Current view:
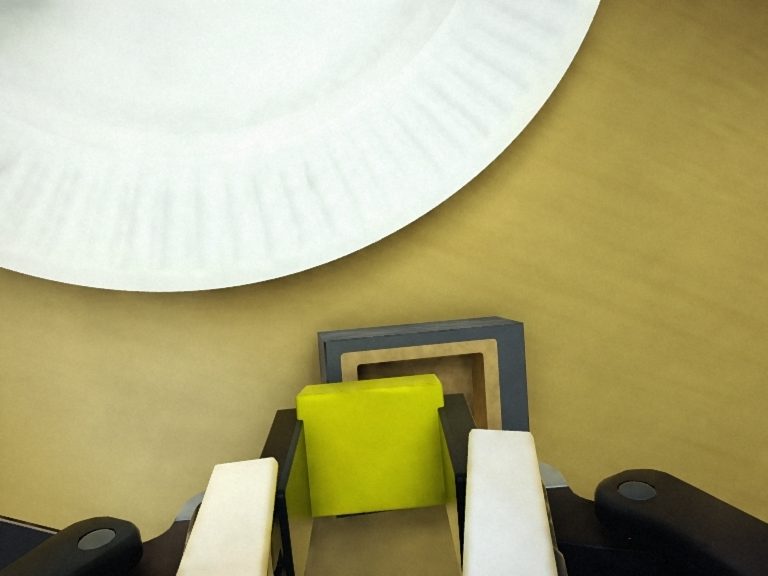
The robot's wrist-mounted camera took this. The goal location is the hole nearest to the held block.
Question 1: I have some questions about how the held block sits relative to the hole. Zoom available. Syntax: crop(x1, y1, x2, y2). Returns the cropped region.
crop(220, 190, 600, 570)
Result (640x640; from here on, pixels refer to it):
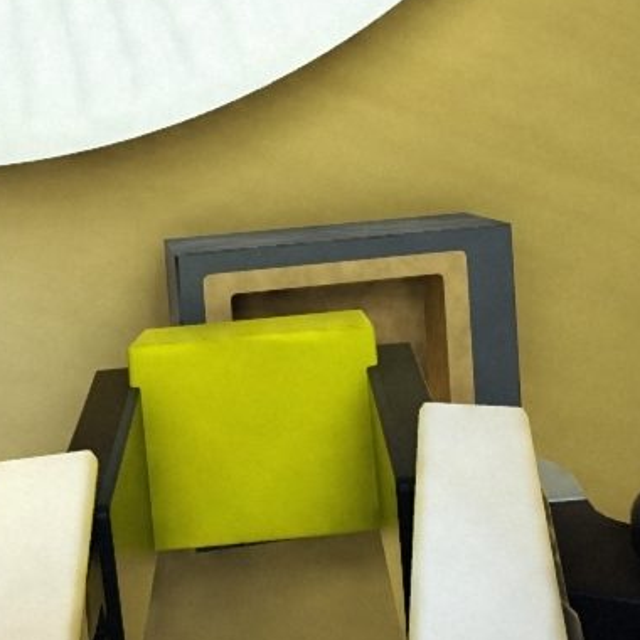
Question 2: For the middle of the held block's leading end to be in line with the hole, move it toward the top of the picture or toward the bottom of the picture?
Up
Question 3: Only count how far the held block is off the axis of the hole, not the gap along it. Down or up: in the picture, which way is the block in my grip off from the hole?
down
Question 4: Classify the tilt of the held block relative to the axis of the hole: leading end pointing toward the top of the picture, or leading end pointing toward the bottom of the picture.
Down
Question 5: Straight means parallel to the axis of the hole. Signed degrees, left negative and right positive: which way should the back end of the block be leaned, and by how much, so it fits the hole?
+10°
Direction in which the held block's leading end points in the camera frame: [0.00, 0.02, 1.00]
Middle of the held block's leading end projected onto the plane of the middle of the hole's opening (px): (256, 403)
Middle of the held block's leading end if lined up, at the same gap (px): (351, 379)
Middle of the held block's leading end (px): (261, 410)
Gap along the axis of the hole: 4.0 mm
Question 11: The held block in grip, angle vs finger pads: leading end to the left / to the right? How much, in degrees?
0°
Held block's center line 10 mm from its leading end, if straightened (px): (274, 430)
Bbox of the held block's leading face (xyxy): [142, 308, 380, 513]
